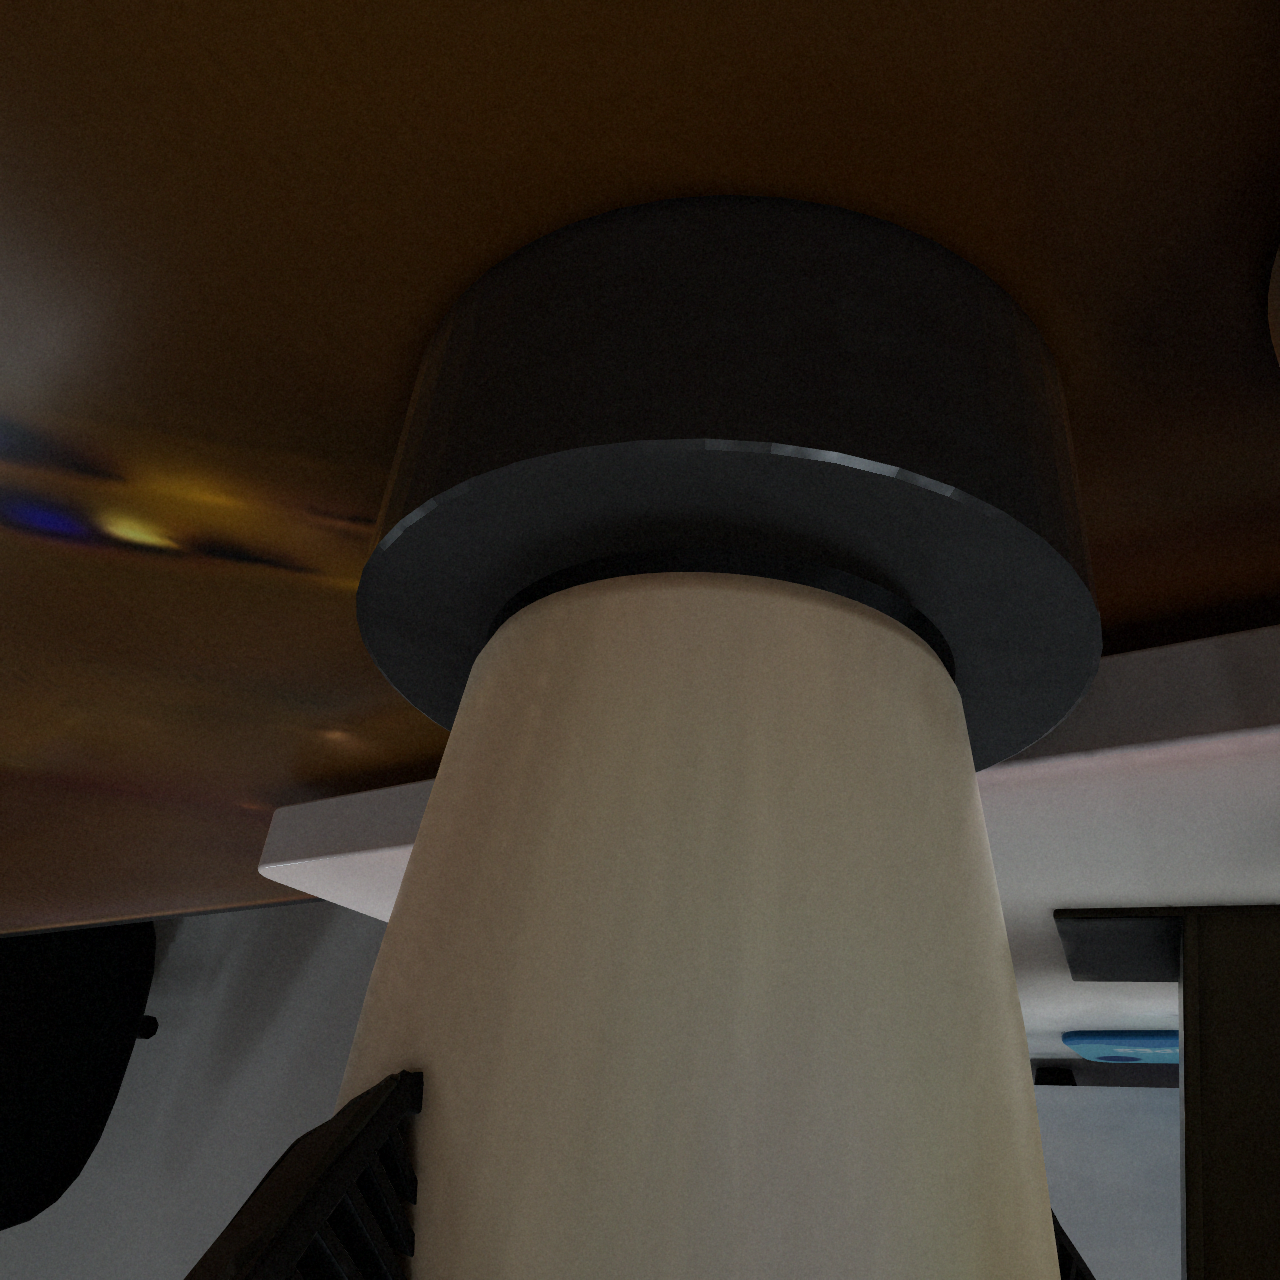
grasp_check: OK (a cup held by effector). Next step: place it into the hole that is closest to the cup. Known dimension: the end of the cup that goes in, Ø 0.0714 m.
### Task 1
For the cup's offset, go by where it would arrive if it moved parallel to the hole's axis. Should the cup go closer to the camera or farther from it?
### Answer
Farther
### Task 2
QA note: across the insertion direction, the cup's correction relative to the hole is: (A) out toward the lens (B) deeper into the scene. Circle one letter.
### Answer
B
